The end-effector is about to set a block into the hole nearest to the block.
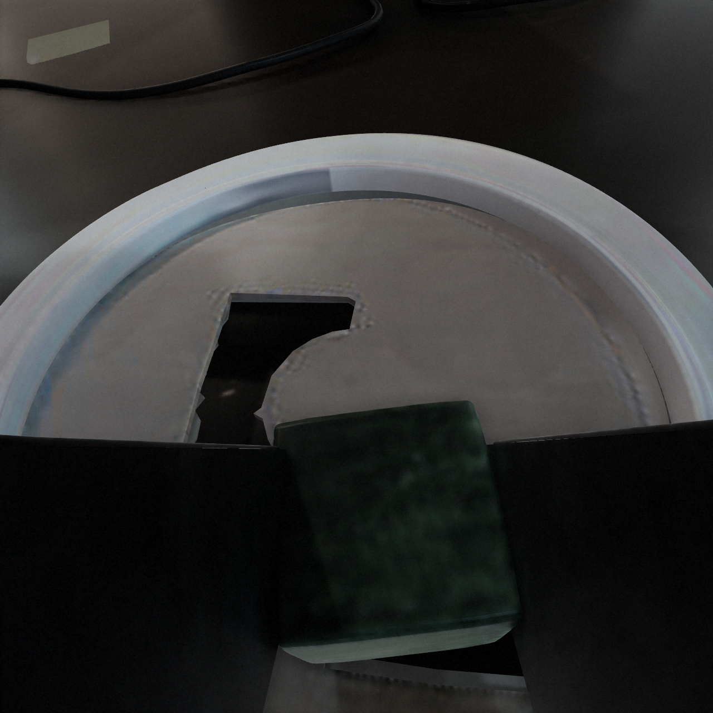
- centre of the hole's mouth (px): (434, 575)
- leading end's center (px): (391, 560)
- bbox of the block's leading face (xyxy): [302, 469, 496, 666]
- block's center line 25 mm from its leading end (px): (386, 517)
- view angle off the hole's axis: 13°
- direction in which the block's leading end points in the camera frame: [0.08, 0.54, 0.83]
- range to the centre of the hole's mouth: 10.7 cm
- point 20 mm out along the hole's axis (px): (439, 543)
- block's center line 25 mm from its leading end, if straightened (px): (386, 511)
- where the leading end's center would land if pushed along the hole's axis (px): (392, 570)
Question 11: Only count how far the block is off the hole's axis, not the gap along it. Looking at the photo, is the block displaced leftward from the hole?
Yes
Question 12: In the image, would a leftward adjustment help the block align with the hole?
No
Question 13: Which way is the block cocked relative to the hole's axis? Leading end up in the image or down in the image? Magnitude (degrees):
up, 2°
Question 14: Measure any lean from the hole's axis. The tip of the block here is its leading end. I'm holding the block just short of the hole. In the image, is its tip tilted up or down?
Up
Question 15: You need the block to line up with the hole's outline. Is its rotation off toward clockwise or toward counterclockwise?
It's off toward counterclockwise.
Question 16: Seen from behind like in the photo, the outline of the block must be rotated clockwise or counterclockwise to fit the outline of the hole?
clockwise
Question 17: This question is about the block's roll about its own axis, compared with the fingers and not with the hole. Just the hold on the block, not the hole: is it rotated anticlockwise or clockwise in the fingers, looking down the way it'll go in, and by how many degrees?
Anticlockwise, 6°
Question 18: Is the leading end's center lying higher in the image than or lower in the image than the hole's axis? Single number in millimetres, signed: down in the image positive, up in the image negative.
-1
